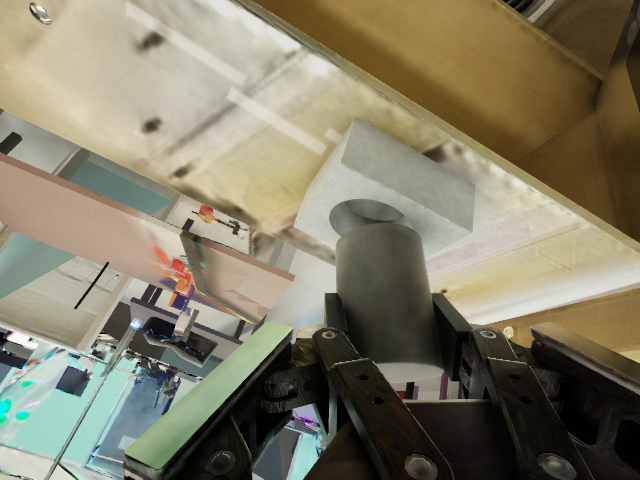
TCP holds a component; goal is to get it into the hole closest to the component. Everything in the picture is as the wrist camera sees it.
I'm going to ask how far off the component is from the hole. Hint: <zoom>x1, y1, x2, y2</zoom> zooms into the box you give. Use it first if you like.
<zoom>280, 180, 560, 460</zoom>
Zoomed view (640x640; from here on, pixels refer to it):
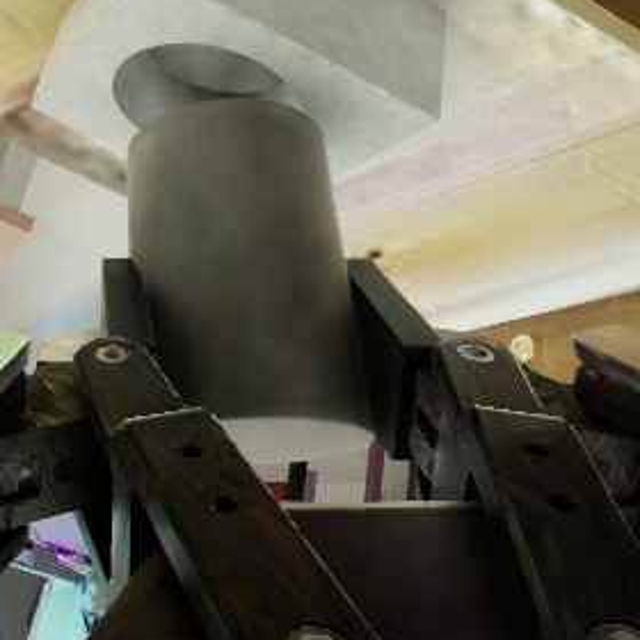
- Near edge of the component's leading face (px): (239, 96)
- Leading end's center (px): (224, 151)
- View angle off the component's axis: 60.1°
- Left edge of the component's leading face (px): (126, 151)
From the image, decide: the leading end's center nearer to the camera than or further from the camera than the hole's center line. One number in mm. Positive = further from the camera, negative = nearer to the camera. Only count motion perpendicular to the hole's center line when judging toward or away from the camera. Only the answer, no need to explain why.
-1
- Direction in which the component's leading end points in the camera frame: [0.01, -0.85, 0.52]
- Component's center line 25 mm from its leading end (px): (234, 257)
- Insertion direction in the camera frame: [0.27, -0.82, 0.51]
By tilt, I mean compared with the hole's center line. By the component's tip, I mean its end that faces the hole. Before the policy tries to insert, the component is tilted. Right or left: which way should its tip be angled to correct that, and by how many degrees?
Right, 15.4 degrees
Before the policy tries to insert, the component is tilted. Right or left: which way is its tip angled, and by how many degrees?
Left, 15.4 degrees
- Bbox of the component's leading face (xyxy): [127, 96, 324, 195]
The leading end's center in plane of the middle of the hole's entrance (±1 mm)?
No
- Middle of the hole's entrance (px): (203, 106)
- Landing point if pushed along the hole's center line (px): (233, 110)
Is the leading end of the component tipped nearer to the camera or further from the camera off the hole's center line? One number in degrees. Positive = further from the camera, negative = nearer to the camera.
-0.6
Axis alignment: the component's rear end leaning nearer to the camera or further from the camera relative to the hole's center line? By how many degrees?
0.6° further
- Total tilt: 15.4°
